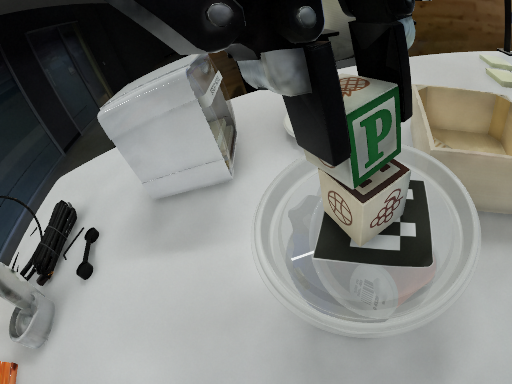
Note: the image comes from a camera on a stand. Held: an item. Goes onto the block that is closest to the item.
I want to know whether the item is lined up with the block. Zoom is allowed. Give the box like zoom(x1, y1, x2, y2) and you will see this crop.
zoom(250, 20, 450, 220)
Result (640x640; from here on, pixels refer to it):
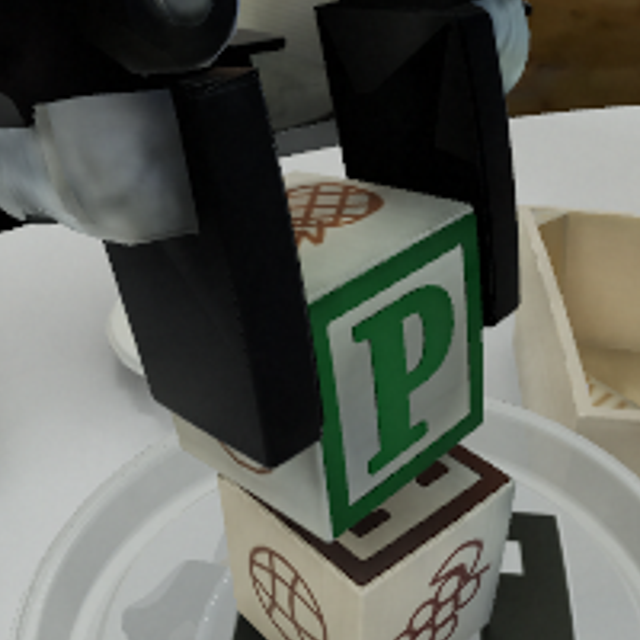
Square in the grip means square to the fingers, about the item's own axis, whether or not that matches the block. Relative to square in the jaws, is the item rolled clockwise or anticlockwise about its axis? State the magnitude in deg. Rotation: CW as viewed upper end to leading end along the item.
anticlockwise, 1 deg
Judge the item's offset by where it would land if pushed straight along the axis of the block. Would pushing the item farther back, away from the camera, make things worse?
Yes
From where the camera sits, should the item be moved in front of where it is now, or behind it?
in front
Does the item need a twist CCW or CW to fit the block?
It needs a 3° twist CW.
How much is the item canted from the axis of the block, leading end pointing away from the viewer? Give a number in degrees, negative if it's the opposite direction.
-1
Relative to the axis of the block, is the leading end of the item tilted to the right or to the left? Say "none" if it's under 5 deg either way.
none
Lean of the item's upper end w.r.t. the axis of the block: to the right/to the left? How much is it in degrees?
left, 4 deg
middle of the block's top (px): (366, 472)
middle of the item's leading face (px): (330, 435)
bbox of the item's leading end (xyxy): [178, 354, 486, 548]
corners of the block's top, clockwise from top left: (212, 469), (366, 382), (520, 477), (361, 594)
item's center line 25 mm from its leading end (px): (302, 259)
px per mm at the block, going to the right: 7.4
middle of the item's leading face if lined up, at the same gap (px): (366, 444)
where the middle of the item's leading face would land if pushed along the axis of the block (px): (331, 463)
